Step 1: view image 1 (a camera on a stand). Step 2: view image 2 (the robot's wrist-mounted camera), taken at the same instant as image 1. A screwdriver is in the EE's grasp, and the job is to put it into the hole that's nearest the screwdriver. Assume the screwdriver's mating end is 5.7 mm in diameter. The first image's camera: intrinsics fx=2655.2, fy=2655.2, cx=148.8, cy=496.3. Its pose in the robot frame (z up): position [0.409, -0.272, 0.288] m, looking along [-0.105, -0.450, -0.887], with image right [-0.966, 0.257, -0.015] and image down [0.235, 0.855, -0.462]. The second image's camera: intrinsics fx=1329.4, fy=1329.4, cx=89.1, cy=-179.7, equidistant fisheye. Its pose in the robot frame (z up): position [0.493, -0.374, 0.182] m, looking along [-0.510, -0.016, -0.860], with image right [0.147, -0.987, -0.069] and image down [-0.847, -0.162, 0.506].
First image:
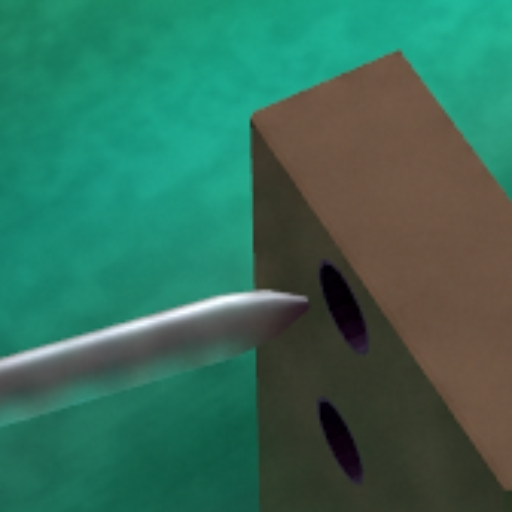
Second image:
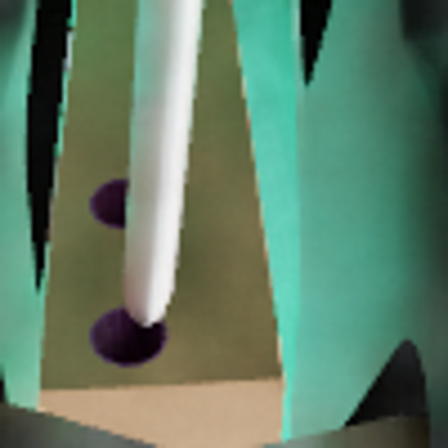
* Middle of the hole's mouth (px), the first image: (343, 307)
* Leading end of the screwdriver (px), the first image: (306, 302)
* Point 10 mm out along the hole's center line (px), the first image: (246, 351)
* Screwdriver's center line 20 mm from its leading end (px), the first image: (103, 361)
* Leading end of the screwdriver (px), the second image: (144, 322)
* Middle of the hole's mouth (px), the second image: (129, 336)
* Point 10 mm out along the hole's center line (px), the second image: (125, 284)
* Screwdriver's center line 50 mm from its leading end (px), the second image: (168, 43)
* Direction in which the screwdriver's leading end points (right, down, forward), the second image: [-0.01, 0.79, 0.61]
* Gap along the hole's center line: 2.7 mm
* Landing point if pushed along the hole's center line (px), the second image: (145, 335)
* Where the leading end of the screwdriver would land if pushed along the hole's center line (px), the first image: (332, 291)
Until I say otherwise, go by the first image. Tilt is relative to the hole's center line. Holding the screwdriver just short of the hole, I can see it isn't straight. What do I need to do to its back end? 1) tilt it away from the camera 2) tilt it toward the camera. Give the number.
1
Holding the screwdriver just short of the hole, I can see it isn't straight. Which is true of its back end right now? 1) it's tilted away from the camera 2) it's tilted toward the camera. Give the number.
2
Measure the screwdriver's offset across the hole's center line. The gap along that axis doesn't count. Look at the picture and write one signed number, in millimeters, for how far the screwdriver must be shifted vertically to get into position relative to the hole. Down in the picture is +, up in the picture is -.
+1.7 mm
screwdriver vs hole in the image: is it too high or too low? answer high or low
high
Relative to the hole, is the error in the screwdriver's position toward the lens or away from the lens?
Away from the lens
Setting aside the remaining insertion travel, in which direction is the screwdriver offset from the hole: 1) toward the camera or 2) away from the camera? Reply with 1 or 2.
2
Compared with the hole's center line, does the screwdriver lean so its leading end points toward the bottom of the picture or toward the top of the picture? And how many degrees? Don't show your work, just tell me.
Down, 8°
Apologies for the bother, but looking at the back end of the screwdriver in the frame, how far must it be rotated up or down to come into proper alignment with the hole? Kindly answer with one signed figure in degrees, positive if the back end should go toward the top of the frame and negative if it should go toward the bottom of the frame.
-8°
